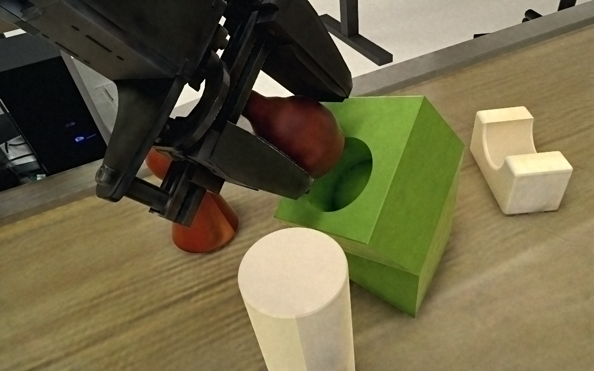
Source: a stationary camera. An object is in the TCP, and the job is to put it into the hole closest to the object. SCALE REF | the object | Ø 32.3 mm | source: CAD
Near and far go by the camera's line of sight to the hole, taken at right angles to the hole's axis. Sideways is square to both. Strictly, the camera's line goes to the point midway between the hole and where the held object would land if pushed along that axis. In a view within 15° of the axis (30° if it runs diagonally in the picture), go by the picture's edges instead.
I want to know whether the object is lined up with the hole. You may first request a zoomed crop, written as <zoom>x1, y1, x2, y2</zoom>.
<zoom>230, 20, 430, 220</zoom>
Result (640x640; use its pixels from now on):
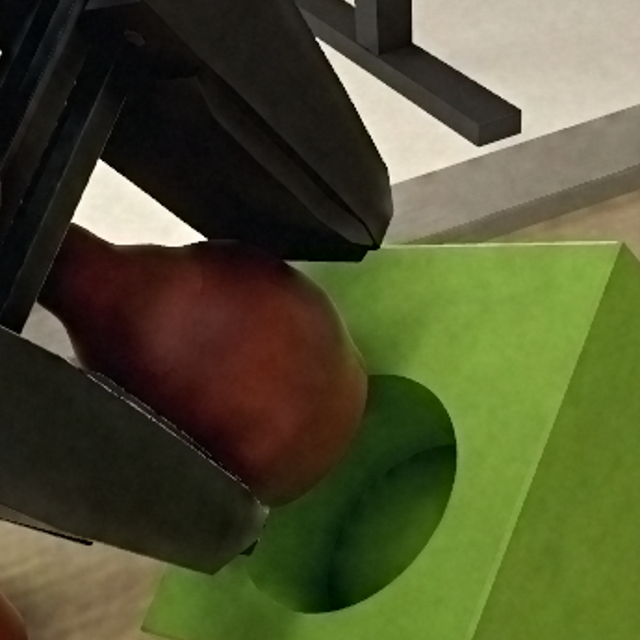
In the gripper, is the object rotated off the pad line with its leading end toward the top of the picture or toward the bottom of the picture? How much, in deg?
0.7° down
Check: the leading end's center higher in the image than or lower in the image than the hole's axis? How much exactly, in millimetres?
3.3 mm higher
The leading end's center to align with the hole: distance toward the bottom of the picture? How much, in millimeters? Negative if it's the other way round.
3.3
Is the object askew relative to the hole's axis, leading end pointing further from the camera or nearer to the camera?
nearer
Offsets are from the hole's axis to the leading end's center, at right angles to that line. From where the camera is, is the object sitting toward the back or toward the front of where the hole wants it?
back
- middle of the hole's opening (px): [342, 490]
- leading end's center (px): [294, 422]
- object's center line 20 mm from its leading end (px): [183, 348]
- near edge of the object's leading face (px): [342, 458]
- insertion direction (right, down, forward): [0.64, 0.40, 0.66]
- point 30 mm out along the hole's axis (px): [186, 376]
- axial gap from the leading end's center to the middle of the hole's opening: 1.9 mm
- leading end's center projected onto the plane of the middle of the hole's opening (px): [302, 429]
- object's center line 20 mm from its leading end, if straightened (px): [195, 347]
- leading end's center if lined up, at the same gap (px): [333, 484]
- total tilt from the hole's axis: 6.9°
